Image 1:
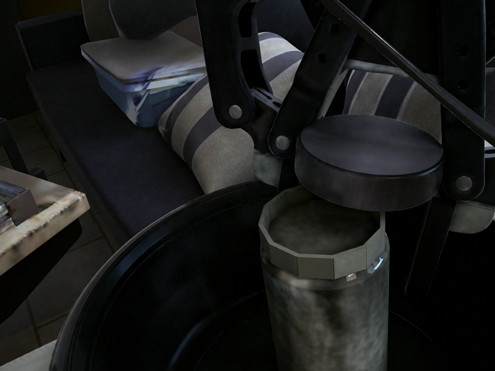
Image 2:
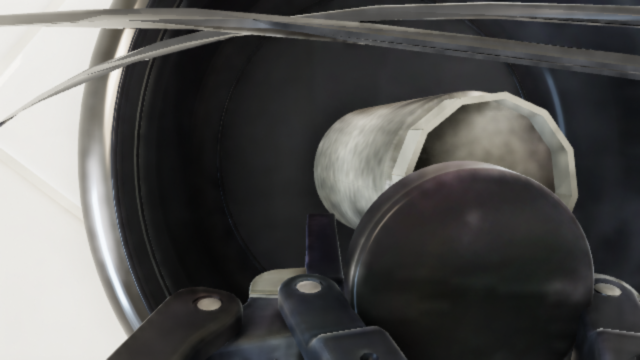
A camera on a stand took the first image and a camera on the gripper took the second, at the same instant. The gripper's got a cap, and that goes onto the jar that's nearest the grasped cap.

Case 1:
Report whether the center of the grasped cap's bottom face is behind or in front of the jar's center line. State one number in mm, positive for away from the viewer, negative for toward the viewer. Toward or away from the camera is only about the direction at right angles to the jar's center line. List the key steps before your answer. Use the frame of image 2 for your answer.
Image 2: leading end at (457, 274), jar at (493, 186)
Image 1: leading end at (365, 172), jar at (321, 216)
Let g be the gap along the axis, d the offset away from image 2's camera, and s the offset downward in image 2
s ≈ 18.8 mm
In image 2 it looks -4.1 mm out along the axis: 0.46 g + 0.88 d - 0.13 s = -4.1
In image 1 it looks 12.9 mm out along the axis: 0.8 g + 0.33 d + 0.51 s = 12.9
Solving: g = 6.3 mm, d = -5.2 mm
Answer: -5.2
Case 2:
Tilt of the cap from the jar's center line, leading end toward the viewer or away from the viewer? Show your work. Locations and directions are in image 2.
Leading end at (457, 274)
10 mm back along its center line: (474, 291)
If it were straight, that would be at (480, 285)
The difference has a component of 4.5 px toward the viewer
At about 5.12 px/mm, that's 4.5 / 5.12 = 0.9 mm
Its tail end leans asin(0.9 / 10) = 5° that way, so its leading end points away from the viewer
Answer: away
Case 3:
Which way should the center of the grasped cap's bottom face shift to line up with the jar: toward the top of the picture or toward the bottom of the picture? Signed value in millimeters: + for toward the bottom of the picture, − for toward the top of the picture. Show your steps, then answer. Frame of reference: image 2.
Leading end at (457, 274), jar at (493, 186)
Gap along the axis ≈ 6.3 mm
Pushed straight on, it lands at (444, 268)
Its miss has a component of 92.4 px toward the bottom of the picture
Scale that way ≈ 4.91 px/mm
Offset = 92.4 / 4.91 = 18.8 mm
Answer: -18.8
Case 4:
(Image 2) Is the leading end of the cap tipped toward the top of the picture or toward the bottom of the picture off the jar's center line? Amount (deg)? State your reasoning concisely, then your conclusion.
Leading end at (457, 274)
10 mm back along its center line: (474, 291)
If it were straight, that would be at (480, 285)
The difference has a component of 7.2 px toward the bottom of the picture
At about 5.59 px/mm, that's 7.2 / 5.59 = 1.3 mm
Its tail end leans asin(1.3 / 10) = 7° that way, so its leading end points toward the top of the picture
Answer: up, 7 degrees
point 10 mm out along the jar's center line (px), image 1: (319, 189)
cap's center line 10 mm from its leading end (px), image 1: (369, 144)
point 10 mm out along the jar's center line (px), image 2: (518, 190)
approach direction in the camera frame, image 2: [-0.21, -0.06, 0.98]
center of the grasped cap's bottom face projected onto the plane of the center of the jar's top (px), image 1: (365, 189)
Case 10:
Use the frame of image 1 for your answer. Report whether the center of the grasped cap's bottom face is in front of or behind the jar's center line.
behind
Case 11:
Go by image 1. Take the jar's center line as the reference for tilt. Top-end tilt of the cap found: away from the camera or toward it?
The top end is tilted 4° away from the camera.
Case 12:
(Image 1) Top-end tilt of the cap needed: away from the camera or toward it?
The top end needs tilting 4° toward the camera.
